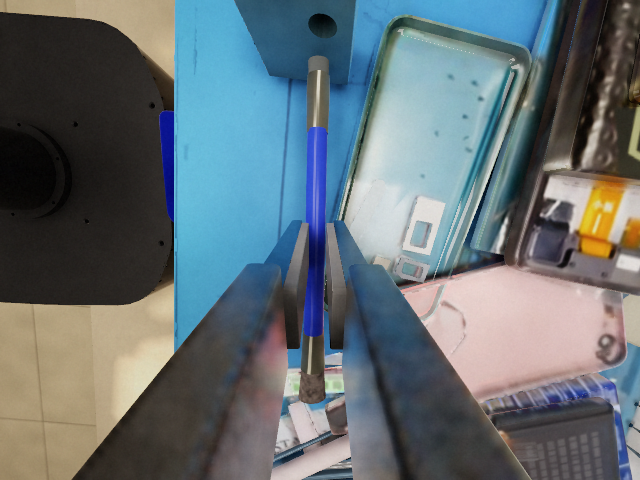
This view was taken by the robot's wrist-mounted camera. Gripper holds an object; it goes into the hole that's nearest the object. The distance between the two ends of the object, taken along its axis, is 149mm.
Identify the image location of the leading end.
(318, 61)
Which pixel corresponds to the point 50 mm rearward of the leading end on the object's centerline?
(316, 187)
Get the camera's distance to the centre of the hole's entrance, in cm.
10.8 cm
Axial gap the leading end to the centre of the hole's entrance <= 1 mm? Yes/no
no
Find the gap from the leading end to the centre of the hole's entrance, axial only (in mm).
7.2 mm
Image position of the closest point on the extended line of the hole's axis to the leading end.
(319, 48)
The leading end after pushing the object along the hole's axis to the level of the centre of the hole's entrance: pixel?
(321, 41)
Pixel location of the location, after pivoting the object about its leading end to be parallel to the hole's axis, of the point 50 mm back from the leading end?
(301, 186)
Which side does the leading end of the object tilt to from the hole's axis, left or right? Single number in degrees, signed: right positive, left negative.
-7.1
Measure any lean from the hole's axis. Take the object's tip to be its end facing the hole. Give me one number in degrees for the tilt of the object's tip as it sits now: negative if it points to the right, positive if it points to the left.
+7.1°
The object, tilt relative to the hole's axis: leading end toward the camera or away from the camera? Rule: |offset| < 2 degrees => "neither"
away
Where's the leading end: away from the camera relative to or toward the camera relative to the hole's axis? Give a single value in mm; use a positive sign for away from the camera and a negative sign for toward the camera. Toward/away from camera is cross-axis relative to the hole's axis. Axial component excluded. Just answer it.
+6.7
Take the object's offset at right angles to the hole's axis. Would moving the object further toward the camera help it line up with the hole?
Yes
